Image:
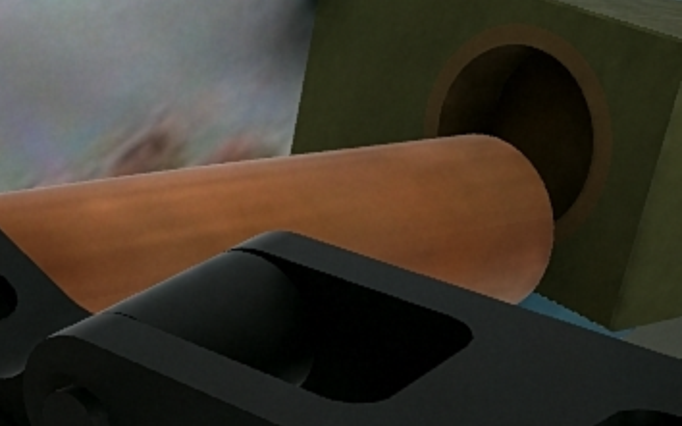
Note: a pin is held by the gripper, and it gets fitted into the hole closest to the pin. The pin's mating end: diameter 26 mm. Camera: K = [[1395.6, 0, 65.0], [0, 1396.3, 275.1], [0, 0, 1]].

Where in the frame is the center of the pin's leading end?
(485, 221)

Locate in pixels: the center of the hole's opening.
(511, 139)

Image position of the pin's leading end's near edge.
(559, 214)

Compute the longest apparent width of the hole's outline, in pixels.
190

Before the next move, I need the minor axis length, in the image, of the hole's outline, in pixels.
155

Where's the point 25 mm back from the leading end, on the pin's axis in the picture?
(358, 243)

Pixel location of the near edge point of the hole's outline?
(592, 126)

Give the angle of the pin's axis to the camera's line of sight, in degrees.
41

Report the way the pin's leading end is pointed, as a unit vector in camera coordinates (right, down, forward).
[0.84, -0.14, 0.53]

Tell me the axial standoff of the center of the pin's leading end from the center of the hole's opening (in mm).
15.2

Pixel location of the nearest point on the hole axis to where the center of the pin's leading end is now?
(441, 147)

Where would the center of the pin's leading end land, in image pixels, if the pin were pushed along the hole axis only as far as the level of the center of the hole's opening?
(555, 210)

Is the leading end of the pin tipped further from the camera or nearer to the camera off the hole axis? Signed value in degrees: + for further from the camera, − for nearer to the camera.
0

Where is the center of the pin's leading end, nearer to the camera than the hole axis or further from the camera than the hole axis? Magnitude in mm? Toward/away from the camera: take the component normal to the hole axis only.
6.6 mm nearer

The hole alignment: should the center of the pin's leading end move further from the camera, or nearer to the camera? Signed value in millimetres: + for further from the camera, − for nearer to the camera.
+6.6

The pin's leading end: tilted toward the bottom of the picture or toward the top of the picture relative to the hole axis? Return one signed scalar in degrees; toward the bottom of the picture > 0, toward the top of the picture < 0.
-1

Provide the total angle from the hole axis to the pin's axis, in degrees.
1
